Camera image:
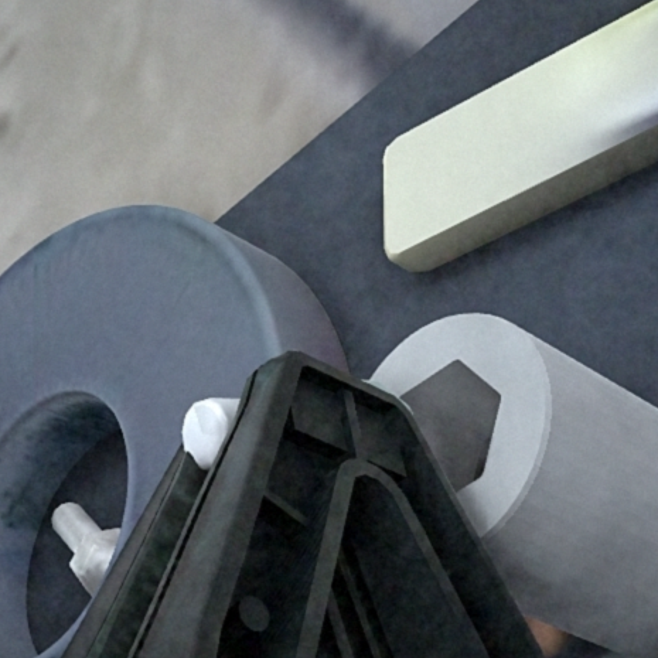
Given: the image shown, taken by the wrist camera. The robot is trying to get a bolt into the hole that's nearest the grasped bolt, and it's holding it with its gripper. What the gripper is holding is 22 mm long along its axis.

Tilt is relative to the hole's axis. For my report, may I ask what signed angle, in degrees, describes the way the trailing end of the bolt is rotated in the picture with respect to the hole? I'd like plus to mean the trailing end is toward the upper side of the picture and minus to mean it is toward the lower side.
-17.6°

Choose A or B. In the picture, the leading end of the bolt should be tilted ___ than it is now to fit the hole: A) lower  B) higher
A

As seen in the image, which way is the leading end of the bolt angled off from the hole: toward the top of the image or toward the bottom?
top

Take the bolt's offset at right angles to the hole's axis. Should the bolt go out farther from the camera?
No

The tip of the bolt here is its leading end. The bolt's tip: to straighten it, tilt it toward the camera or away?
Toward, by 6.0°.

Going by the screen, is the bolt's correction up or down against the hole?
The correction is up on the screen.

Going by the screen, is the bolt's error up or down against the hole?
The error is down on the screen.
